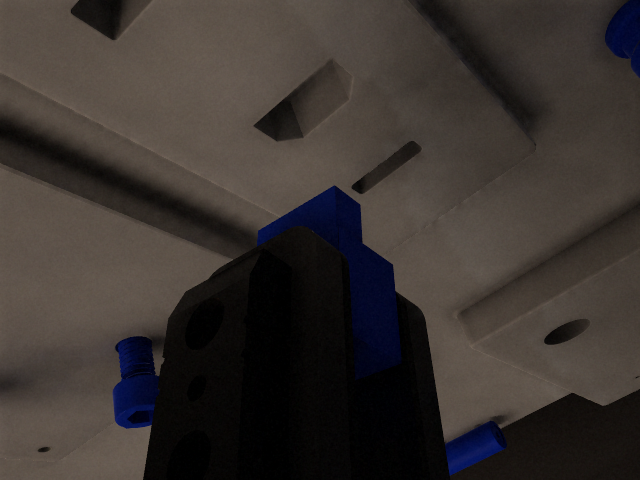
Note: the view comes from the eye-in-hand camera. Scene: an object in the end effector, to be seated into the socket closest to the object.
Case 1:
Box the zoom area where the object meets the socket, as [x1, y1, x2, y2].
[120, 0, 480, 360]
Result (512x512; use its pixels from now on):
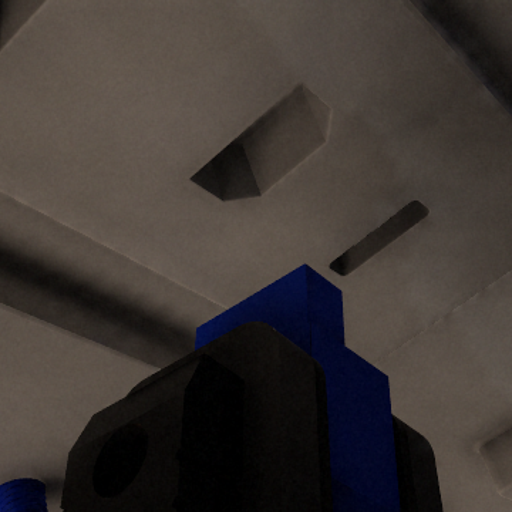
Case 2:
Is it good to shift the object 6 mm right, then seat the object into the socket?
No. Tilt the object's back end 15° right and 4° away from the camera, pivoting on its leading end. Then make that move, and guide it straight in.
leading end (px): (273, 314)
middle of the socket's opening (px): (269, 152)
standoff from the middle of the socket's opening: 24 mm
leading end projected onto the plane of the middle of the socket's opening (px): (224, 172)
